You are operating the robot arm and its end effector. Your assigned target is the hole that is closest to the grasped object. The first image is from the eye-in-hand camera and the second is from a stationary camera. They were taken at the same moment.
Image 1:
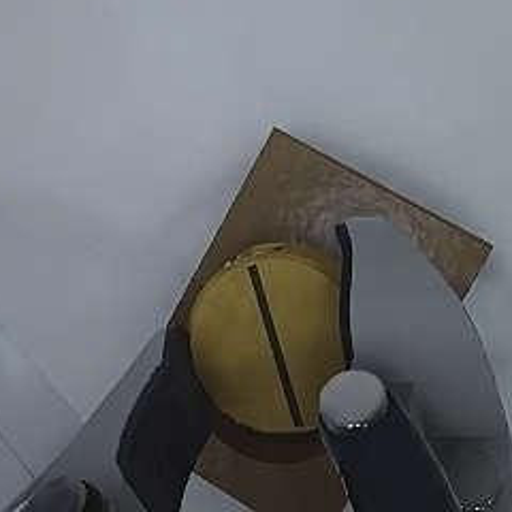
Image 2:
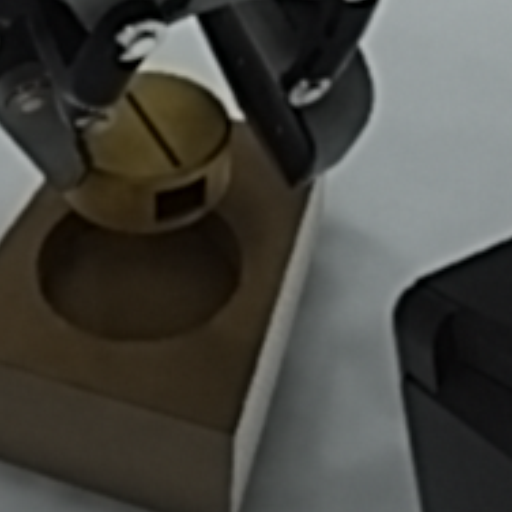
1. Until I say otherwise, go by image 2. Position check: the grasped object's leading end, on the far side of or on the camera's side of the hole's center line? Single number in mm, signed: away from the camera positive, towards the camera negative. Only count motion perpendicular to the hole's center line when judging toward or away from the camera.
17.9

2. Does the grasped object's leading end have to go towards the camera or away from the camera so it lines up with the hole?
towards

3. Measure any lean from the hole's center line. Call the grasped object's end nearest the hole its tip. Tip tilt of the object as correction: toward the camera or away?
As correction, the tip should be tilted 2.8° toward the camera.

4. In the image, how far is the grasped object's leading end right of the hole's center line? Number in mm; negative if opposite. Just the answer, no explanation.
1.0
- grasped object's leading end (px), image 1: [285, 320]
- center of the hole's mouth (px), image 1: [276, 377]
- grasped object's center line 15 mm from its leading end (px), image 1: [276, 344]
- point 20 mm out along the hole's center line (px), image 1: [264, 413]
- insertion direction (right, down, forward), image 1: [0.11, 0.01, 0.99]
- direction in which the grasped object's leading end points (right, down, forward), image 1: [0.12, -0.04, 0.99]
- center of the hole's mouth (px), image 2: [140, 257]
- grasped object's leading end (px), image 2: [145, 173]
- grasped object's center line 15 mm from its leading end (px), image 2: [145, 122]
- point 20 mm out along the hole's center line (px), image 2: [140, 184]
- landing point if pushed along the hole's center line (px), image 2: [145, 202]
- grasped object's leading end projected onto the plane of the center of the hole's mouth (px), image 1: [289, 310]
